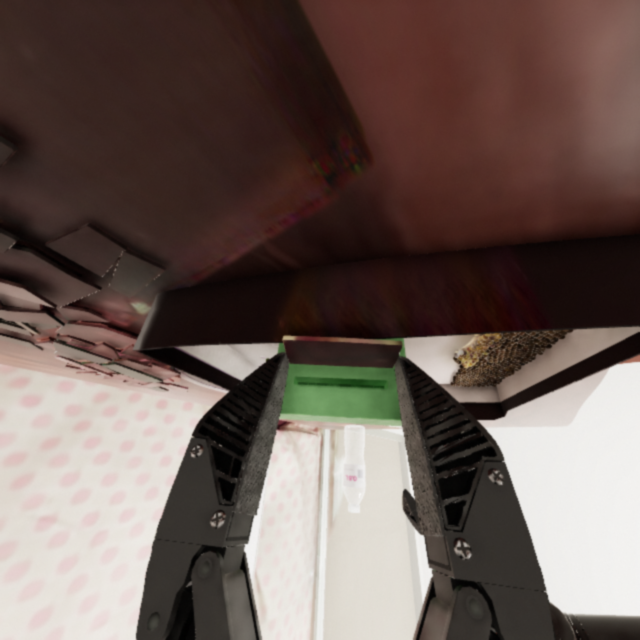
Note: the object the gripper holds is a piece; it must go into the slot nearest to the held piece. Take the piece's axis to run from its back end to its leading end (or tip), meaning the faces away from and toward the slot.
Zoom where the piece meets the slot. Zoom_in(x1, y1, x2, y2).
zoom_in(230, 250, 420, 440)
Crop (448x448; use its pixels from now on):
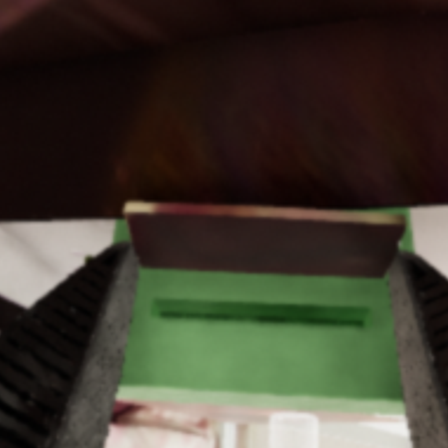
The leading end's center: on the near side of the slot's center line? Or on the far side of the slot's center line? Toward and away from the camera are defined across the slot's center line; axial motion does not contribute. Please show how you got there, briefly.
Leading end at (259, 270), slot at (259, 312)
Gap along the axis ≈ 28.1 mm
Pushed straight in, it lands at (259, 304)
Its miss has a component of 8.0 px to the far side
Scale that way ≈ 3.5 px/mm
Offset = 8.0 / 3.5 = 2.3 mm
Answer: Far side
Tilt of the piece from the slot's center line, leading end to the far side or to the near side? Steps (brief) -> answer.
If it were straight, the piece would be seen about 20° from end-on
It's seen about 30° from end-on
Its back end leans 30 - 20 = 10° to the far side, so its leading end points to the near side
Answer: Near side
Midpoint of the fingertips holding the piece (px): (261, 236)
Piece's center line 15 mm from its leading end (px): (260, 235)
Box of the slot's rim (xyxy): [150, 298, 373, 327]
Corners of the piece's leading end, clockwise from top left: (142, 259), (381, 272), (382, 281), (140, 268)
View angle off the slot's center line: 16 deg
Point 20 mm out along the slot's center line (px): (259, 290)
